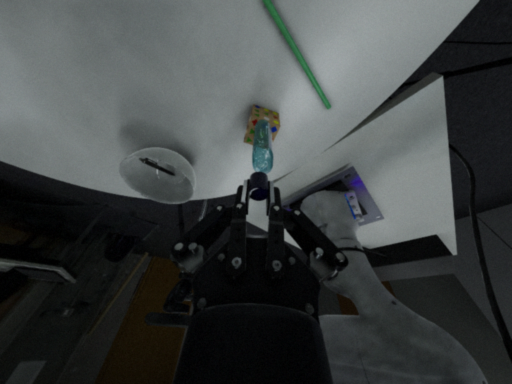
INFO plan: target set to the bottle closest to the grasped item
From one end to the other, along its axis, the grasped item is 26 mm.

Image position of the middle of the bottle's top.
(262, 163)

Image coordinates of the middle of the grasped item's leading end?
(258, 178)

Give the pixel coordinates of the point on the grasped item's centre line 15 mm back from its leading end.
(258, 187)

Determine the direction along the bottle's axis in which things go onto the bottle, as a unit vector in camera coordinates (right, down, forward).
[0.03, -0.75, 0.66]

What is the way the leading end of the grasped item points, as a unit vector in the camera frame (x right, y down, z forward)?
[0.01, -0.74, 0.68]

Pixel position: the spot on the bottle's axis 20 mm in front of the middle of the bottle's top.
(262, 172)

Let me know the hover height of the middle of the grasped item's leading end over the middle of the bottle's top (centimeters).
3.93 cm

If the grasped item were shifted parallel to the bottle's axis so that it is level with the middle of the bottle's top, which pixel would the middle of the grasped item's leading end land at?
(259, 158)

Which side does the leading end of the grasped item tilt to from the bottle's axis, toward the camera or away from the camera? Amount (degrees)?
Away, 2°

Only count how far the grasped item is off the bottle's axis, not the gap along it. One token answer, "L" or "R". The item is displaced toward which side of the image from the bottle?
L

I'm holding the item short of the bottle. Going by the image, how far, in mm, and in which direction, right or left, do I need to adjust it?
4.2 mm, right

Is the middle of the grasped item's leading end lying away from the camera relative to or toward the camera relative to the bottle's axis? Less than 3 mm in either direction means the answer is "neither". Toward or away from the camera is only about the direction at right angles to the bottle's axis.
Toward

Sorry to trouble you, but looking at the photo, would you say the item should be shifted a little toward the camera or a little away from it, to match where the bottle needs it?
away
